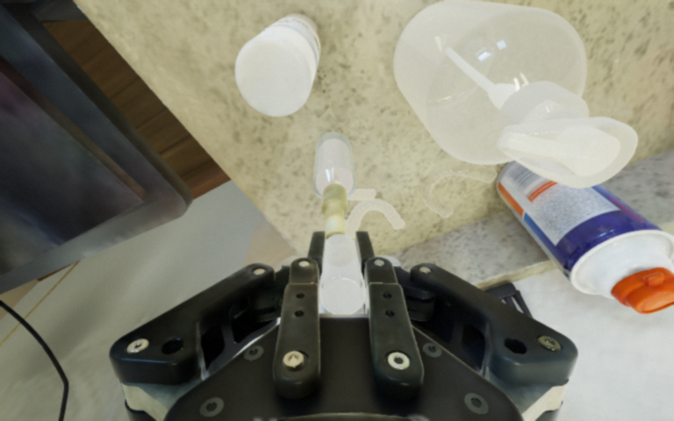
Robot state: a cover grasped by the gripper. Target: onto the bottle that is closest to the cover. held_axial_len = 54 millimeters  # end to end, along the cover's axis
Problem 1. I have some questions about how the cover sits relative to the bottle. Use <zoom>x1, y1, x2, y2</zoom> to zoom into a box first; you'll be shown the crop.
<zoom>280, 210, 390, 320</zoom>
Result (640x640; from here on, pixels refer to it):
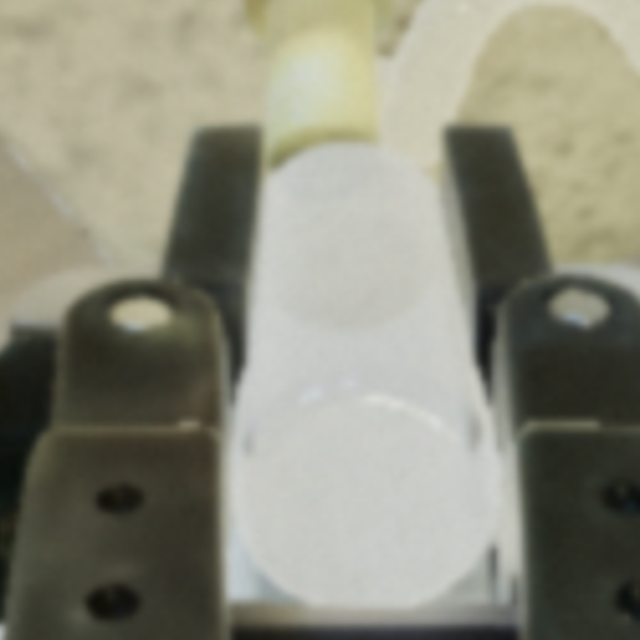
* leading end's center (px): (347, 237)
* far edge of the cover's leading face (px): (349, 332)
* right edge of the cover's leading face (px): (450, 235)
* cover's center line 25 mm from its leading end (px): (354, 333)
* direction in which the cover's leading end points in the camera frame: [-0.01, -0.21, 0.98]
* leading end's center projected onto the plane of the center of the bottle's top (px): (346, 203)
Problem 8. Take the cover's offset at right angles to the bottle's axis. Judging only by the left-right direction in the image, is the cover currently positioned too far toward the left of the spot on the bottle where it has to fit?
No
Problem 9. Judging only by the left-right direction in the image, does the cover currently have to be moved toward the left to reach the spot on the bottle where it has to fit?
Yes
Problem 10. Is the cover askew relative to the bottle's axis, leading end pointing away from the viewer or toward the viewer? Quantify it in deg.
25° away
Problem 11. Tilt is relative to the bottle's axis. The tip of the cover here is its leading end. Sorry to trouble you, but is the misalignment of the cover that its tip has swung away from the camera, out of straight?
Yes
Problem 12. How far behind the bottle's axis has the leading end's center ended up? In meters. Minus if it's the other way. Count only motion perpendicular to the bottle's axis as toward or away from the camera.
0.0054
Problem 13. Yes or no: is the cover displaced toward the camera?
No
